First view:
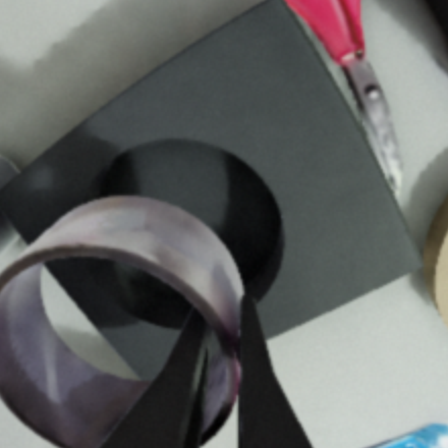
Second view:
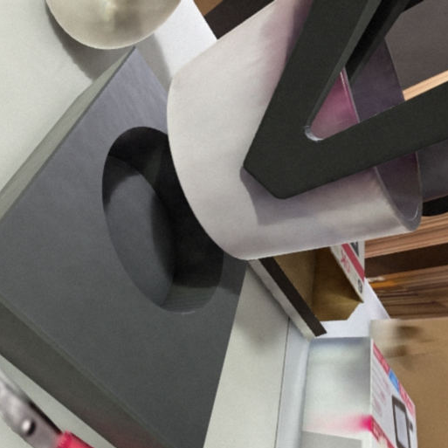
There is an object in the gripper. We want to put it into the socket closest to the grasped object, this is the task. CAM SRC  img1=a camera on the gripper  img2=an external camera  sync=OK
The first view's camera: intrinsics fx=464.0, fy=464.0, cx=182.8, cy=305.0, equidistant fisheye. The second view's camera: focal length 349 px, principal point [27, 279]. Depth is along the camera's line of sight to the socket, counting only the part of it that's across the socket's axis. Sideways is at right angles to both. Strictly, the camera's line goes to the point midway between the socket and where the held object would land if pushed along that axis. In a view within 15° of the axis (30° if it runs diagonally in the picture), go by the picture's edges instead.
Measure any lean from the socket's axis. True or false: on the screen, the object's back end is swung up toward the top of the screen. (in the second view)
False
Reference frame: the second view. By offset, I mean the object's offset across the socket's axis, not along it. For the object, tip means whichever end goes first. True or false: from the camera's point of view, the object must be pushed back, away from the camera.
False
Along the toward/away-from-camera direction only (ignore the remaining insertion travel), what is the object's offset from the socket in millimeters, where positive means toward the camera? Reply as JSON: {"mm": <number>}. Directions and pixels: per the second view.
{"mm": -14}
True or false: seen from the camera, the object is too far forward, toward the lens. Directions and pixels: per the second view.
False
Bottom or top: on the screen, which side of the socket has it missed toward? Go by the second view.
top
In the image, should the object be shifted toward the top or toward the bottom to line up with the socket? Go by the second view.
Toward the bottom
